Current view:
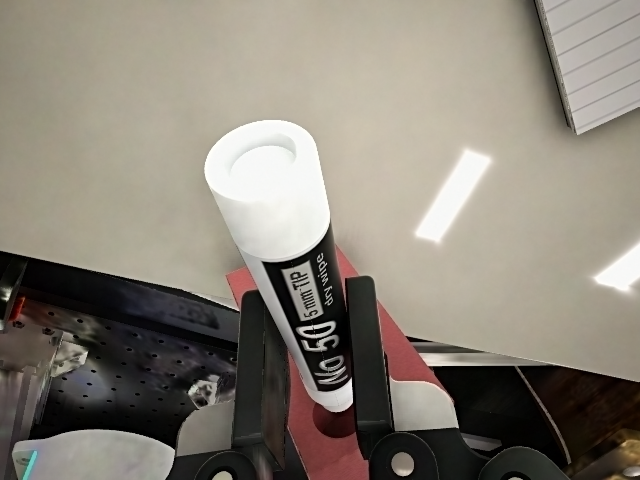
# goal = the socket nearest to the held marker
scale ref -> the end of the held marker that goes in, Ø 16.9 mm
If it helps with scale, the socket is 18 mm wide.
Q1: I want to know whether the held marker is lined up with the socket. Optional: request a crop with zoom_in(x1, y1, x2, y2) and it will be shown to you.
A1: zoom_in(210, 180, 480, 450)
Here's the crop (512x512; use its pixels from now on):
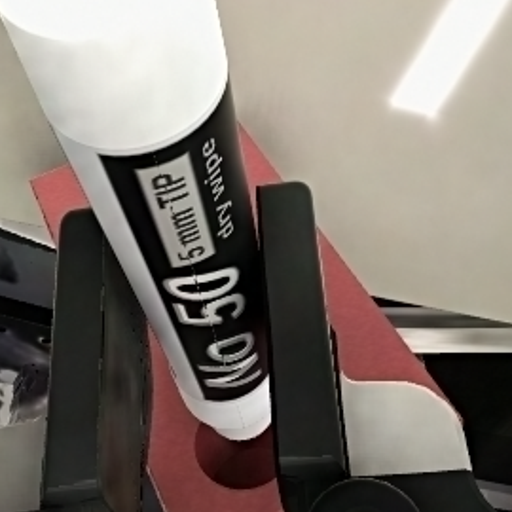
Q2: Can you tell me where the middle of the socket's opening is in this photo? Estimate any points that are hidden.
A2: x=244, y=441
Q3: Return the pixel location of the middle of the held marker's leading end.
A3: x=240, y=405
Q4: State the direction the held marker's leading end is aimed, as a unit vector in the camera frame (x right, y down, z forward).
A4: [0.14, 0.61, 0.78]
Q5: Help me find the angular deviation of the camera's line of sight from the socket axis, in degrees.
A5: 30°
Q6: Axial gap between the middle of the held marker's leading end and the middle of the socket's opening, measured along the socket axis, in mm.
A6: 10.5 mm
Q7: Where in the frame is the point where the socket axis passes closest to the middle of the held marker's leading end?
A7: x=236, y=409
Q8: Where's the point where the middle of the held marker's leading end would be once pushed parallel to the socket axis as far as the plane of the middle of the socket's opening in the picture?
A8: x=247, y=437
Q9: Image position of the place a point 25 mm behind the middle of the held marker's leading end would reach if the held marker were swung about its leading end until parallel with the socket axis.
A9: x=219, y=316
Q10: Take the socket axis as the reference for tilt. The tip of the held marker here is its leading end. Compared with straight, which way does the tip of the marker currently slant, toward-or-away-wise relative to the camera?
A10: Away from the camera
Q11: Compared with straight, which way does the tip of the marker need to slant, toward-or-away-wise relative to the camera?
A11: Toward the camera
